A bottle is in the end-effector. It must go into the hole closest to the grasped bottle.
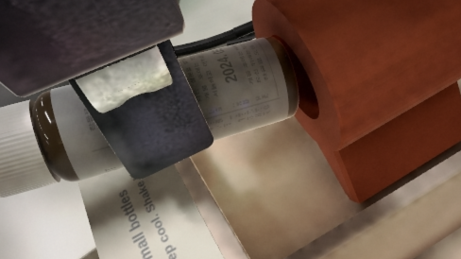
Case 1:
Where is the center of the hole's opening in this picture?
(293, 78)

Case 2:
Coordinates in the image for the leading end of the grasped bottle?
(284, 76)

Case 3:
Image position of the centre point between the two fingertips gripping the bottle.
(163, 124)

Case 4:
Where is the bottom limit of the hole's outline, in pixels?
(315, 119)

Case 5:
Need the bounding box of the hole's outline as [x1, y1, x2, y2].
[269, 35, 319, 119]

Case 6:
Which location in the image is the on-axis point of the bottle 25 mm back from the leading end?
(199, 99)

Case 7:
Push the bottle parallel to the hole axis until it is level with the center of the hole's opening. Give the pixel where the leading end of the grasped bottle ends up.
(292, 72)

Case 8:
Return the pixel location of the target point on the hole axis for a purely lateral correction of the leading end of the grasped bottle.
(286, 82)

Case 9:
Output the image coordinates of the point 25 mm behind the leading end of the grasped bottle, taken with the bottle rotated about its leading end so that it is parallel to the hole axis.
(206, 117)

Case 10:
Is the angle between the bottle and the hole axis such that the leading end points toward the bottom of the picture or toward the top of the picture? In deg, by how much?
12.1° down

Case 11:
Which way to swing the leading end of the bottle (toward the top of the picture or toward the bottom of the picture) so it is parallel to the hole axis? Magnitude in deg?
12.1° up

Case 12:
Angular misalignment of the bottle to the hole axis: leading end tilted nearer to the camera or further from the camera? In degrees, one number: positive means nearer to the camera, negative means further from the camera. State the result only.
-2.7

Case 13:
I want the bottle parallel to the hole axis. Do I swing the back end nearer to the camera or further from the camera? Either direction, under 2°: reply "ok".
further
